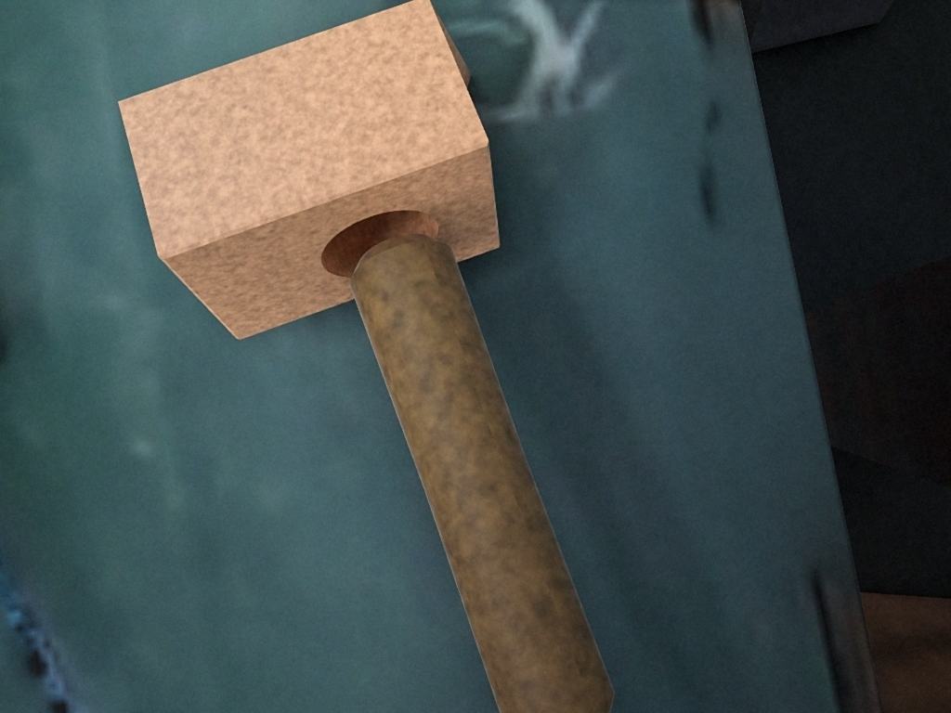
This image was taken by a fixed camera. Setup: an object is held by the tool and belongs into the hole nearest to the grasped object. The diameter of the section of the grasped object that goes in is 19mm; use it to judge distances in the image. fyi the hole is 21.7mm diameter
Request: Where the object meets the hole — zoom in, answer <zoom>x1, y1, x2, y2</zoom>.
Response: <zoom>130, 50, 680, 600</zoom>
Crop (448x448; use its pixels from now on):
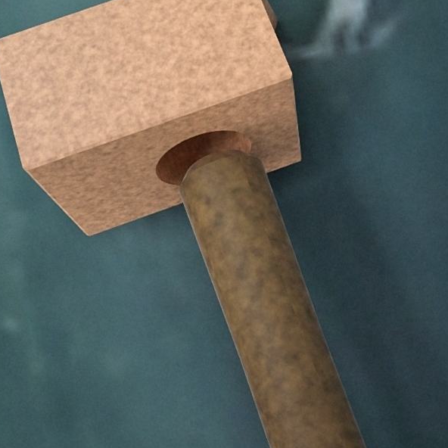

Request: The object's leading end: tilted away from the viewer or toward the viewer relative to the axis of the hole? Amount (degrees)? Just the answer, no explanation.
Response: 1 degree toward

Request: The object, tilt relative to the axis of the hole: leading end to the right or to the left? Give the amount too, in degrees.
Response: 0 degrees

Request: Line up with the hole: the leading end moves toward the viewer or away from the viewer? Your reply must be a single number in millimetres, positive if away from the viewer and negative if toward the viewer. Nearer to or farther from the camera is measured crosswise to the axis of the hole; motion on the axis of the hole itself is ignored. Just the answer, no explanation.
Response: 0

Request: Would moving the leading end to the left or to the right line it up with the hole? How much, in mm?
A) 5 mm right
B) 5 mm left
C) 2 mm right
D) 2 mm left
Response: D

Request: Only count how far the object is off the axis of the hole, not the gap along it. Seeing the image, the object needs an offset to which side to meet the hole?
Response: The left

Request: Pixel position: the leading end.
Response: (217, 167)

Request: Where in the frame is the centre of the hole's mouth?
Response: (204, 159)

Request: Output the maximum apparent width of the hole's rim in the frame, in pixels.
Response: 100

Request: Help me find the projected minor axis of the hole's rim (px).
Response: 47

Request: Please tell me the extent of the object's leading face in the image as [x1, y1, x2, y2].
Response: [180, 146, 252, 186]

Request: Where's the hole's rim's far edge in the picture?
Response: (211, 179)

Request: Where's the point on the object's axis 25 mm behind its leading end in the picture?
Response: (254, 270)

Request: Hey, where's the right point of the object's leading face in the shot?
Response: (252, 154)

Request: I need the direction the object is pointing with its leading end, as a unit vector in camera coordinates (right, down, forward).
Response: [-0.34, -0.89, 0.31]

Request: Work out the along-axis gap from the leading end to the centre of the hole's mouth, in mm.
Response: 3

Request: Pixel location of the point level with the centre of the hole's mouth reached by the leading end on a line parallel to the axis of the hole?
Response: (212, 155)
